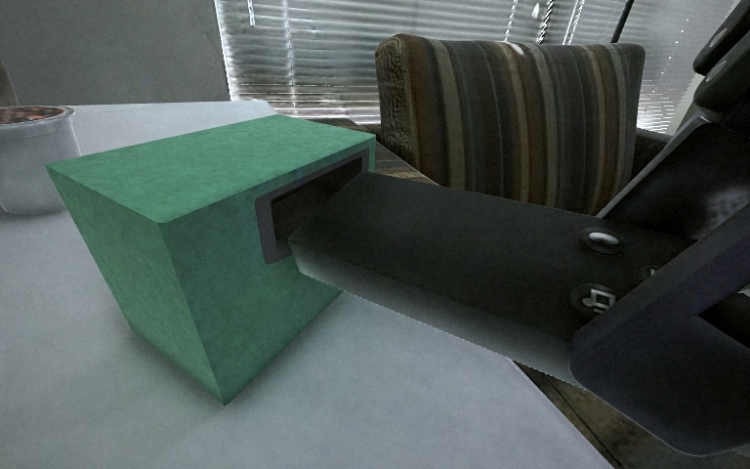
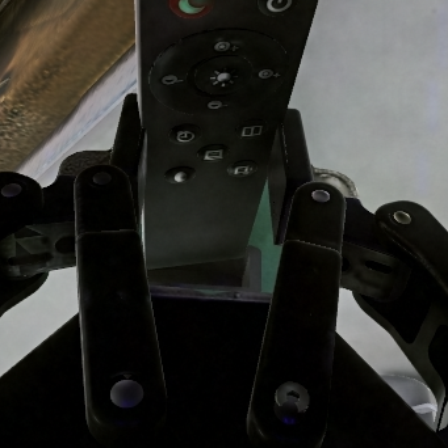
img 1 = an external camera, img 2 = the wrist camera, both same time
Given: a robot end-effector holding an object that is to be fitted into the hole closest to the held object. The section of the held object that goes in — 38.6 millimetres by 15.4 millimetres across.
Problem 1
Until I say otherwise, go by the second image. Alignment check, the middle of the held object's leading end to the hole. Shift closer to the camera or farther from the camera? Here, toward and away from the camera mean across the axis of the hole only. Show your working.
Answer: The second image: leading end at (193, 246), hole at (197, 263)
The first image: leading end at (332, 219), hole at (324, 201)
Let g be the gap along the axis, d the offset away from the second image's camera, and s the offset to the right in the second image
s ≈ -2.7 mm
In the second image it looks 6.3 mm out along the axis: 0.45 g + 0.89 d + 0.01 s = 6.3
In the first image it looks 4.0 mm out along the axis: 0.82 g + 0.27 d - 0.5 s = 4.0
Solving: g = 1.1 mm, d = 6.6 mm
So: Closer
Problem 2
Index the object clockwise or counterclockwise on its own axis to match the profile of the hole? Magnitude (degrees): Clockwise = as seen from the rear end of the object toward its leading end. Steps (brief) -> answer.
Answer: Across its leading end, its midline runs from (143, 252) to (241, 240)
Matched to the hole, that would run from (143, 243) to (241, 249)
So it's rolled about 11° counterclockwise
So: Clockwise, 11°
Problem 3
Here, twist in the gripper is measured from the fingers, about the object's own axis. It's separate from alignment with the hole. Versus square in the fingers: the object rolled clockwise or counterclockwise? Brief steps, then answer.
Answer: Across its leading end, its midline runs from (143, 252) to (241, 240)
Square in the fingers, that would run from (143, 243) to (241, 249)
So it's rolled about 12° counterclockwise
So: Counterclockwise
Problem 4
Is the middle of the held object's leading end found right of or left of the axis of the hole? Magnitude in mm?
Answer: Left, 2.7 mm
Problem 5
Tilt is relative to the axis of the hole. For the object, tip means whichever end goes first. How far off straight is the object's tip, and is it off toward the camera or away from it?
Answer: 3°, away from the camera
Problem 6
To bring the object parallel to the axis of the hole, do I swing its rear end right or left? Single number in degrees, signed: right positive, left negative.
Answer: 0
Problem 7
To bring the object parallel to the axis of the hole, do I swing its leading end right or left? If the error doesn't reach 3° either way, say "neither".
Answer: neither
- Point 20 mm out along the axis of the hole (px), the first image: (382, 221)
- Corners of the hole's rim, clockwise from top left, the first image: (269, 199), (362, 156), (360, 203), (278, 258)
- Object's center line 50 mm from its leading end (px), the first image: (494, 267)
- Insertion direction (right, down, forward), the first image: [-0.86, -0.31, 0.41]
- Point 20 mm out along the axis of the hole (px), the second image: (201, 238)
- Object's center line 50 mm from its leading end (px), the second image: (201, 180)
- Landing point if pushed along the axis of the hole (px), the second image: (193, 247)
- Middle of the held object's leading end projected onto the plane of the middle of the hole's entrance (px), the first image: (329, 218)
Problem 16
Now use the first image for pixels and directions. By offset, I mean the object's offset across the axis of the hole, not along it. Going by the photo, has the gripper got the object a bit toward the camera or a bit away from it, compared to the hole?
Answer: A bit away from the camera, 5.7 mm.
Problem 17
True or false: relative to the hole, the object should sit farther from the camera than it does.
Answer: False
